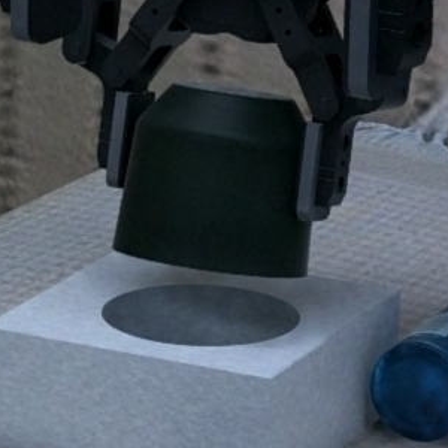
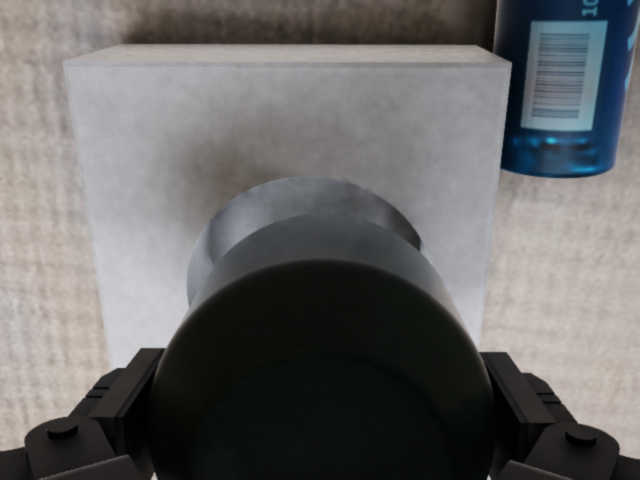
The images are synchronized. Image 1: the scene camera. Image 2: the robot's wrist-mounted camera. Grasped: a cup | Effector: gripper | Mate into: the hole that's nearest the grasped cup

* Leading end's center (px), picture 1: (209, 261)
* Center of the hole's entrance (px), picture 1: (200, 314)
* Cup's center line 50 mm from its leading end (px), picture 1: (227, 133)
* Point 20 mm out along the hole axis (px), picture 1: (202, 265)
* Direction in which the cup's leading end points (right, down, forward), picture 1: [-0.14, 0.98, 0.14]
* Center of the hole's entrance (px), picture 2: (309, 295)
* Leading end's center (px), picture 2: (323, 348)
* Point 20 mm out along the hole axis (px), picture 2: (306, 328)
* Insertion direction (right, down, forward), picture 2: [0.03, -0.39, 0.92]
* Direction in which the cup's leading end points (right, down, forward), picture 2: [0.01, -0.17, 0.99]
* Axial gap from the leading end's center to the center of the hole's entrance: 23.7 mm
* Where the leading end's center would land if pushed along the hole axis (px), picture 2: (325, 307)
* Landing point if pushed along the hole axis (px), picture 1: (207, 319)
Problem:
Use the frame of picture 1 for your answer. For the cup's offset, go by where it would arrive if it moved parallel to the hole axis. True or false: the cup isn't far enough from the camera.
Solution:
True
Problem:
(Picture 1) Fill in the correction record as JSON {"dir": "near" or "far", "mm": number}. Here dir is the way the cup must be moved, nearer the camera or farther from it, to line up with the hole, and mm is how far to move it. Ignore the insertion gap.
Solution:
{"dir": "far", "mm": 5.9}
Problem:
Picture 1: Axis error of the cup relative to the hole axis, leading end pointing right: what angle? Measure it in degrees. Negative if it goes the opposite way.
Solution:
-6.2
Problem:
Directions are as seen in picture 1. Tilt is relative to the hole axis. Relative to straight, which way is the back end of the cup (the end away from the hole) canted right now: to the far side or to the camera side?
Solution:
Far side
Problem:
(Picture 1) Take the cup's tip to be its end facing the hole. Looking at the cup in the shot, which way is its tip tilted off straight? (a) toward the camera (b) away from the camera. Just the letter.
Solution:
a
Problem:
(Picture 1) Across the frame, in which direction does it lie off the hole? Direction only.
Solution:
right
